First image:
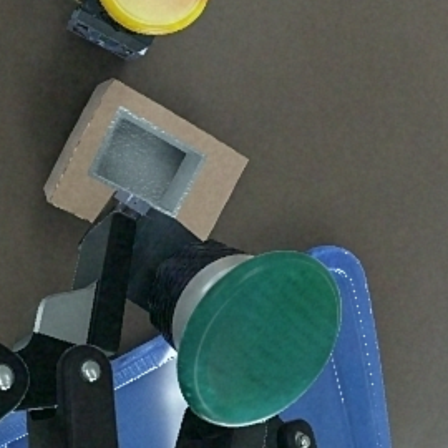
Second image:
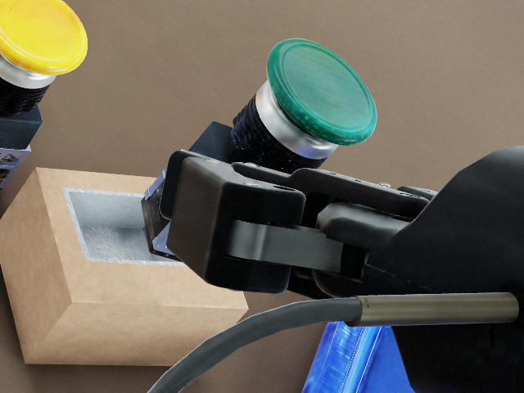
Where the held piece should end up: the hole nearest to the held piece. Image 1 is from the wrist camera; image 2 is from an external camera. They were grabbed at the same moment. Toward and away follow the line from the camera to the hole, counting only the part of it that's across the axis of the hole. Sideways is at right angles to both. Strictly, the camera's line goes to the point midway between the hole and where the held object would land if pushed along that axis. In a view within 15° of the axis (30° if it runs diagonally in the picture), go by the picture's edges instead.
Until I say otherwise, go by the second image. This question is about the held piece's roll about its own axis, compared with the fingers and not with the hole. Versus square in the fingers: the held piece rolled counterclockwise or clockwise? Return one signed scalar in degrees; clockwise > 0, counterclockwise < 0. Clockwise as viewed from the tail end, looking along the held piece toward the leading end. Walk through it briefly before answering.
Across its leading end, its midline runs from (142, 226) to (234, 254)
Square in the fingers, that would run from (145, 235) to (232, 245)
So it's rolled about 12° clockwise
=> 12

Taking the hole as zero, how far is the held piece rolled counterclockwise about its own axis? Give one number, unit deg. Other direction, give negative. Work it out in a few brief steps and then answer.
Across its leading end, its midline runs from (142, 226) to (234, 254)
Matched to the hole, that would run from (144, 235) to (232, 246)
So it's rolled about 11° clockwise
=> -11

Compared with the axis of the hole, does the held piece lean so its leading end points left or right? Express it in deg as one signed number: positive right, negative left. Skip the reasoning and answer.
-2

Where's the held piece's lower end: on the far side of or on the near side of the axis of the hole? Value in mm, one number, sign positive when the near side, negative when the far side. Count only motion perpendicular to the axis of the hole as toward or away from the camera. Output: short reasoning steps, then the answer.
The second image: leading end at (189, 240), hole at (127, 227)
The first image: leading end at (134, 244), hole at (148, 164)
Let g be the gap along the axis, d the offset away from the second image's camera, and s the offset to the right in the second image
s ≈ 18.9 mm
In the second image it looks 8.6 mm out along the axis: 0.72 g + 0.69 d - 0.02 s = 8.6
In the first image it looks 27.2 mm across the axis (down is positive): -0.61 d + 0.79 s = 27.2
Solving: g = 31.7 mm, d = -20.1 mm
=> 20.1

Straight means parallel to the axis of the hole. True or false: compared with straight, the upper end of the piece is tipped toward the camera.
False

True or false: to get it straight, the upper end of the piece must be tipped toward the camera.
True

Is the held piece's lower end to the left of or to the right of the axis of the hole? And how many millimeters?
right, 18.9 mm

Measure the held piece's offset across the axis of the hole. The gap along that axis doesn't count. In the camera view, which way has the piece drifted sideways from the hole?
To the right

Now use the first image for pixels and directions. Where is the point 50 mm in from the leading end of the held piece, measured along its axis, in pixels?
(202, 300)

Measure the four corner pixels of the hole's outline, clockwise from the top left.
(123, 111), (202, 156), (172, 214), (90, 173)

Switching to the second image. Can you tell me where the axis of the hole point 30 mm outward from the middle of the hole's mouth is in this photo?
(167, 175)

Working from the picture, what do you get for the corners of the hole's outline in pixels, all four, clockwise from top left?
(68, 191), (166, 199), (186, 263), (87, 257)

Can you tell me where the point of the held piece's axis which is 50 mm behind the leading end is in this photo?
(274, 145)

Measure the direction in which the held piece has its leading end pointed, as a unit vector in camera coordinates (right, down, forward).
[-0.55, 0.60, 0.58]

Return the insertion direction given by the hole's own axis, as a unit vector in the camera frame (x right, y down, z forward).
[-0.49, 0.59, 0.65]

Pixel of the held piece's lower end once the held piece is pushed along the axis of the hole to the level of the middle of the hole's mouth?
(145, 294)

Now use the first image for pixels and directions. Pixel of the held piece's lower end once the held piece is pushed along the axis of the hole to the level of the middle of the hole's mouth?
(115, 223)

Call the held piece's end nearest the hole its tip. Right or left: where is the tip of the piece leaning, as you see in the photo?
left

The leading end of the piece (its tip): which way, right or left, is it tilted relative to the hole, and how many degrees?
Left, 5°
